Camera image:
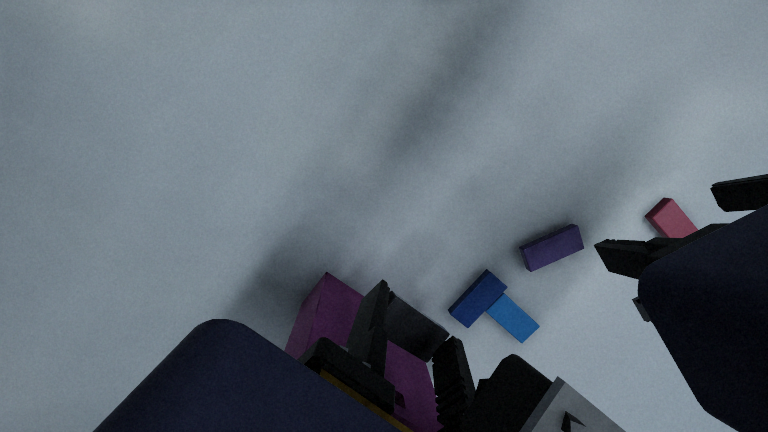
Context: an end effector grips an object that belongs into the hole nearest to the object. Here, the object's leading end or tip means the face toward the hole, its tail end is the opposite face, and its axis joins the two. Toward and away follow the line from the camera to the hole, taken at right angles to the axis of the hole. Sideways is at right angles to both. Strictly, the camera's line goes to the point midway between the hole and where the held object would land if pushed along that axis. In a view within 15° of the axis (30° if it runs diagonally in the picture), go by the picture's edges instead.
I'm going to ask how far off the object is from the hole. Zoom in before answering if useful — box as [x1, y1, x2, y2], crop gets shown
[290, 260, 460, 430]
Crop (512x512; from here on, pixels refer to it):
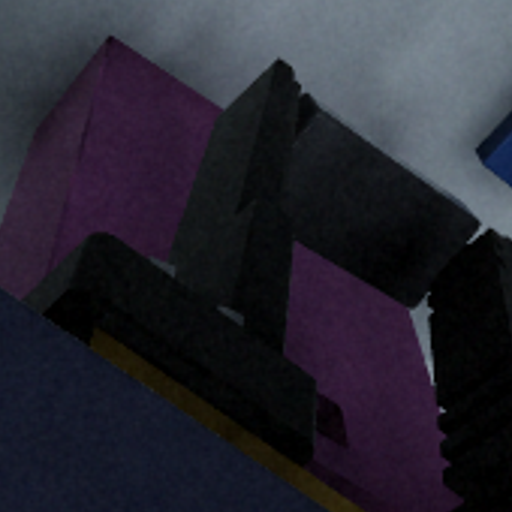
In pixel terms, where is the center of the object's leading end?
(324, 251)
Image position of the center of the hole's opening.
(232, 360)
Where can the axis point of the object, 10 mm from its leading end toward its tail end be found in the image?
(362, 204)
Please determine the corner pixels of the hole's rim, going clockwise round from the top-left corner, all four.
(114, 270), (341, 406), (349, 450), (108, 309)
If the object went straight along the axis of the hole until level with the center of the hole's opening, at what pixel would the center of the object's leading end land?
(264, 321)
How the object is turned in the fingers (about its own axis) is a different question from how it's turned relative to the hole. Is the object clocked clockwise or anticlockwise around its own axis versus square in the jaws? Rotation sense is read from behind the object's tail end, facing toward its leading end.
anticlockwise
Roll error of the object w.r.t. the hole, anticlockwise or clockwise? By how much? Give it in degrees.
13° anticlockwise
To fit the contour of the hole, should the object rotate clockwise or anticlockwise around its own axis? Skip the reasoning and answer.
clockwise
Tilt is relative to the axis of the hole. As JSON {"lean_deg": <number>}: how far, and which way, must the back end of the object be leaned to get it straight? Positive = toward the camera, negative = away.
{"lean_deg": 9}
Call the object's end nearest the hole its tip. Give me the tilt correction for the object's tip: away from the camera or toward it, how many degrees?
Away from the camera, 9°
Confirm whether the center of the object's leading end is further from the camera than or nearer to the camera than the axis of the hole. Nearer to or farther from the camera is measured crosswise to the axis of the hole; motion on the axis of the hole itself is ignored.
further
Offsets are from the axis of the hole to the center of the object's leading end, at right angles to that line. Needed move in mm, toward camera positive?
15.1 mm
